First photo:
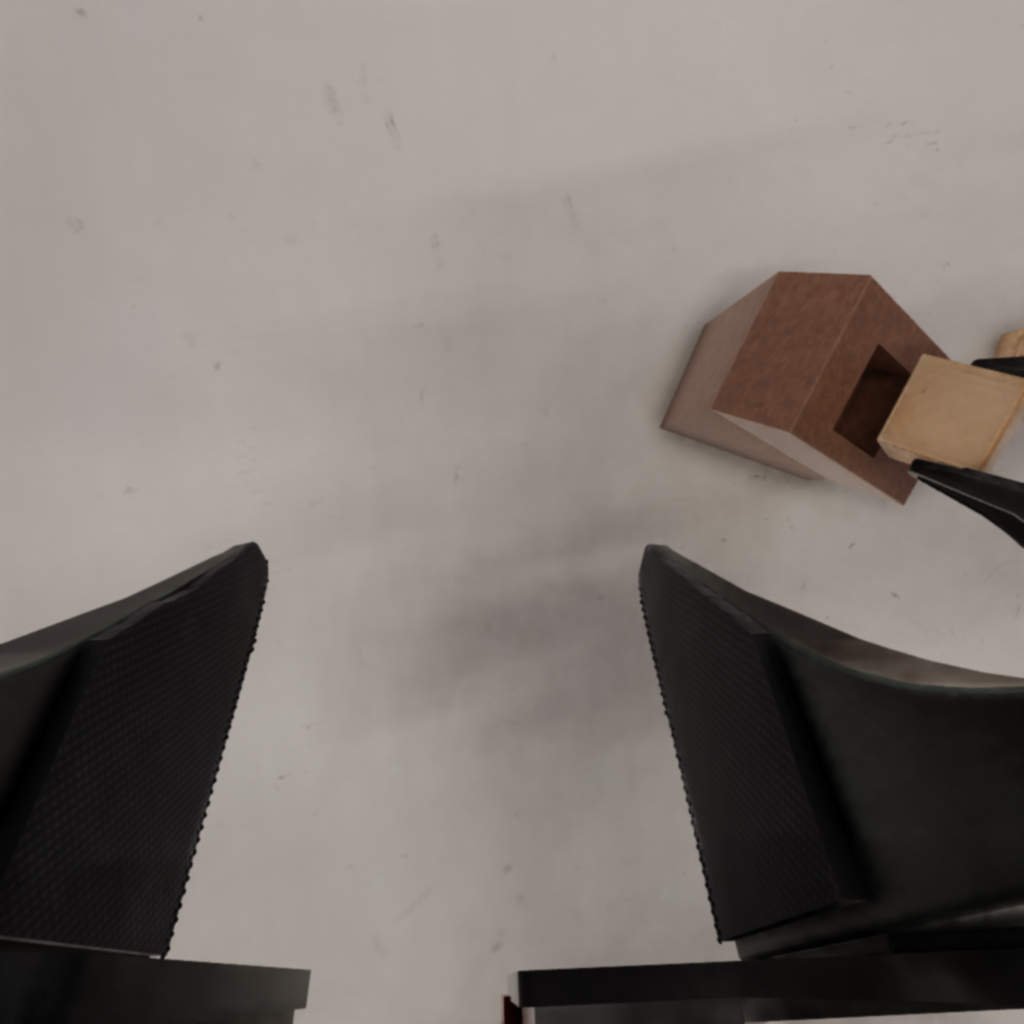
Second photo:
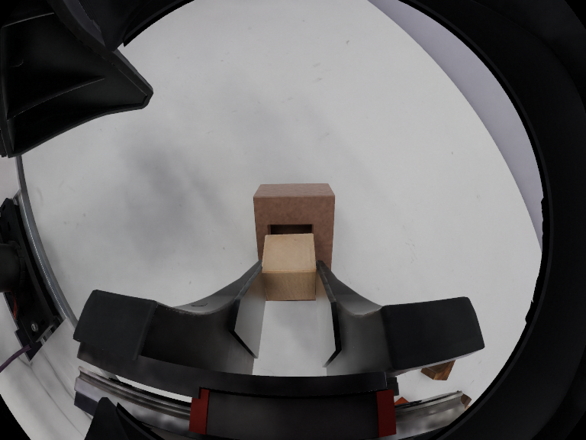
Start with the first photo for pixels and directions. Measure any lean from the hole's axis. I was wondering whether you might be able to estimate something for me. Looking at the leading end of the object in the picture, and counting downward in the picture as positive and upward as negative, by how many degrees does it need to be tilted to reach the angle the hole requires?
+4.5°
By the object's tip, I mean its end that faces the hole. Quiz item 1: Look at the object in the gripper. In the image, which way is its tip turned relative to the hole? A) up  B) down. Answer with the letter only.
A
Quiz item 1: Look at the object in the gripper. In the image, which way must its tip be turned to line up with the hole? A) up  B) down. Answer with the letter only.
B
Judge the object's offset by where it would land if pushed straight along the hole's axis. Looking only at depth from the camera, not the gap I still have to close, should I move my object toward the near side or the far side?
Toward the far side.
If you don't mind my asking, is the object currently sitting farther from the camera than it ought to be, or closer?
closer
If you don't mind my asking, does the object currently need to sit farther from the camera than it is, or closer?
farther
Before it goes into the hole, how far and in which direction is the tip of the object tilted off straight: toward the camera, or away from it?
18.0° toward the camera
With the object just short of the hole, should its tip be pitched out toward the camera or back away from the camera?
Back away from the camera
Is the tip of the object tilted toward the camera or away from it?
toward
